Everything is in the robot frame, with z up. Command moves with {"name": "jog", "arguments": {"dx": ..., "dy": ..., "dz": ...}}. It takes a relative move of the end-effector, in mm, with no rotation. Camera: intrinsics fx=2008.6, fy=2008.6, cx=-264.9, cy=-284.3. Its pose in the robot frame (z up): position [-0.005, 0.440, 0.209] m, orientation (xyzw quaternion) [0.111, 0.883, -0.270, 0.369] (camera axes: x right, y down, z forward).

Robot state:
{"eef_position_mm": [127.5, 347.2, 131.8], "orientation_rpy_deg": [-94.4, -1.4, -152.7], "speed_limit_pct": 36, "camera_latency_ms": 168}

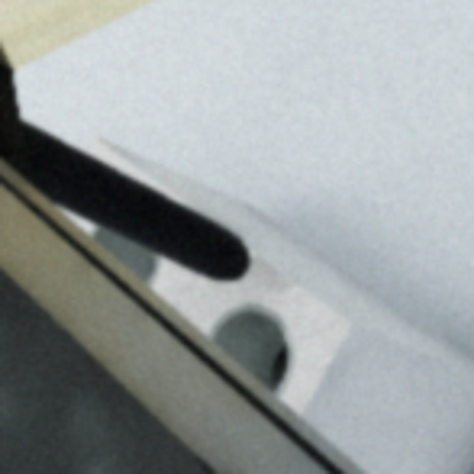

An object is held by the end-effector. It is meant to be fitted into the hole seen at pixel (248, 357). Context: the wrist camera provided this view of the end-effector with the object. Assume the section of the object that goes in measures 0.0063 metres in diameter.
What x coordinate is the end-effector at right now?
127.5 mm
